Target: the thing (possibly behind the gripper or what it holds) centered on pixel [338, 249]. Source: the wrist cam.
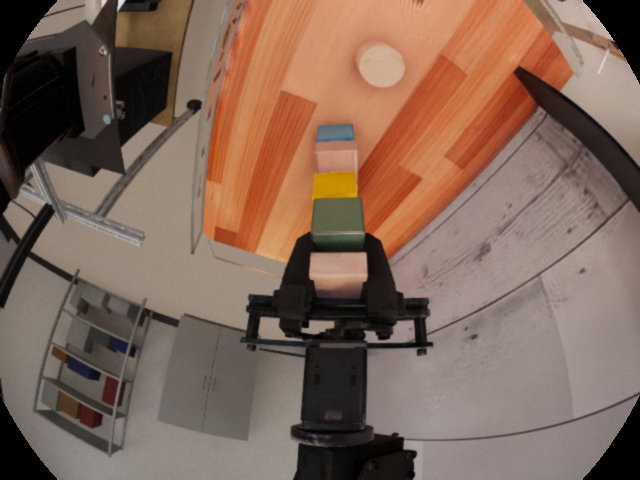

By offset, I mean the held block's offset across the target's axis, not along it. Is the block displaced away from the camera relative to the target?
Yes
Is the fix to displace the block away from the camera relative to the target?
No
